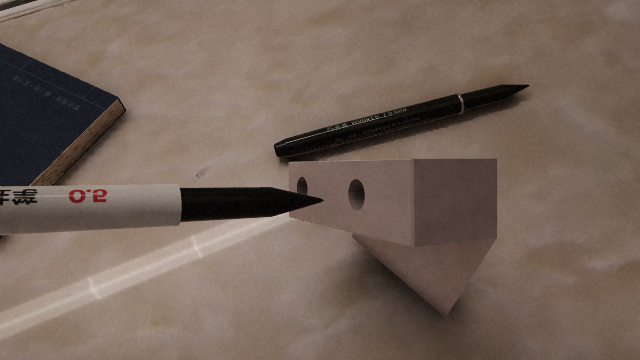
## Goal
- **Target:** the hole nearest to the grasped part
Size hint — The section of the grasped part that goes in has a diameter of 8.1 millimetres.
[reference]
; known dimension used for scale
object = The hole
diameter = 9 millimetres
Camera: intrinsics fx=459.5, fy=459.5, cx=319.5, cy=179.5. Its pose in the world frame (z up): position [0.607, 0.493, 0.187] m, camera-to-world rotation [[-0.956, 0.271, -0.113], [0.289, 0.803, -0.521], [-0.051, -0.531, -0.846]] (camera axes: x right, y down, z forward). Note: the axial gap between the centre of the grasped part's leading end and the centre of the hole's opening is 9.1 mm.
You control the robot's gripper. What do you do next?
Move the grasped part 1.1 mm toward the top of the picture and 2.8 mm toward the viewer. Then guide it straight in.
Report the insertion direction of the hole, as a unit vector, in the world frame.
[-0.91, 0.00, -0.42]
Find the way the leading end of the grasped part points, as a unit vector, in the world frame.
[-0.90, 0.01, -0.43]
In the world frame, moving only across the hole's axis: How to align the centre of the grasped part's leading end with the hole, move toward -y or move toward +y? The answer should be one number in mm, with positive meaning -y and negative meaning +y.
-0.6
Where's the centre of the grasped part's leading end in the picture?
[323, 200]
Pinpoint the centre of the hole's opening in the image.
[356, 194]
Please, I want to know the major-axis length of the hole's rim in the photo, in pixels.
32 px
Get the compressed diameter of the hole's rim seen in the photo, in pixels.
17 px
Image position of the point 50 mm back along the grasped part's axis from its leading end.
[133, 206]
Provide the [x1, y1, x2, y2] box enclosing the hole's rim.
[348, 179, 364, 210]
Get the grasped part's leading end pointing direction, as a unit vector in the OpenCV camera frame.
[0.89, -0.01, 0.46]
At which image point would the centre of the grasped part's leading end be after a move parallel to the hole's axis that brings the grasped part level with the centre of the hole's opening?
[351, 198]
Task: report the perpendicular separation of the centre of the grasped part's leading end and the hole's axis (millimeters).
3.0 mm
